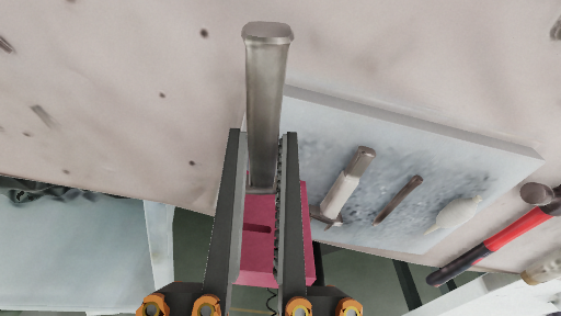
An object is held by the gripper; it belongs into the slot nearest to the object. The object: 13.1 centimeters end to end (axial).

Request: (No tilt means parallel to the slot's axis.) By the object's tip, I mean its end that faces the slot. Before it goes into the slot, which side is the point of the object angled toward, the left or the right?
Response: It's angled toward the right.
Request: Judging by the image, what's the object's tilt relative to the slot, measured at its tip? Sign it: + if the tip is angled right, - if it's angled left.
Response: 8°
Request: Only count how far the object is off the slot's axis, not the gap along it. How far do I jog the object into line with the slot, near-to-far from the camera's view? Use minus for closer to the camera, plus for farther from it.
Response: +10.4 mm
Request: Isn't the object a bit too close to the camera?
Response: Yes
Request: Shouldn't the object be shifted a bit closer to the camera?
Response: No
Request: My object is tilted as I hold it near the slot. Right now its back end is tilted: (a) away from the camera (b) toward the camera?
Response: b
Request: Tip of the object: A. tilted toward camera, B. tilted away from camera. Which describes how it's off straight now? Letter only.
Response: B
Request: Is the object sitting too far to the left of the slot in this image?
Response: Yes
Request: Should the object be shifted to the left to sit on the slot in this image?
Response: No
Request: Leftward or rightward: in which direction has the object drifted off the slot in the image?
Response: Leftward
